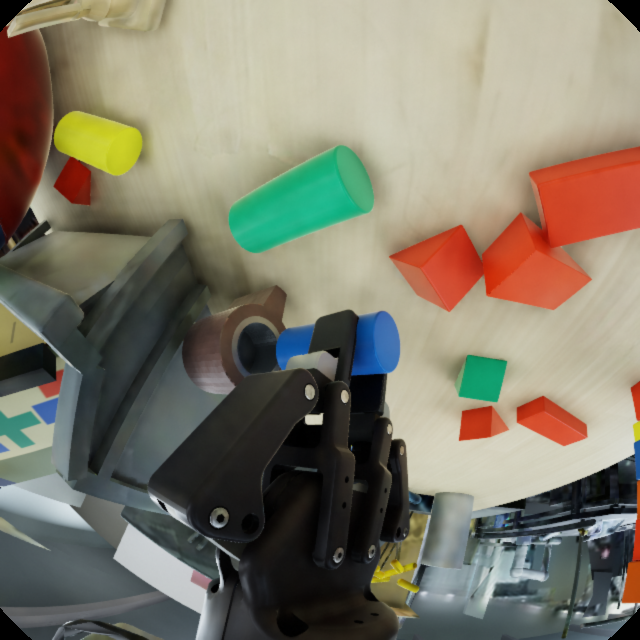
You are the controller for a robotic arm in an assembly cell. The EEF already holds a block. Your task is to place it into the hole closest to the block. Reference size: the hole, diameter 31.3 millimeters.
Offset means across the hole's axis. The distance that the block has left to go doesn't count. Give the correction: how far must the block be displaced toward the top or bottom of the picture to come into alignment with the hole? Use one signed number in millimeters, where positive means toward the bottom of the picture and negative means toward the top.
-4.3 mm

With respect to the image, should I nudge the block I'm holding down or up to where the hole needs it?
up

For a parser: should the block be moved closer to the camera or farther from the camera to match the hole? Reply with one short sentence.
It should be moved closer to the camera.
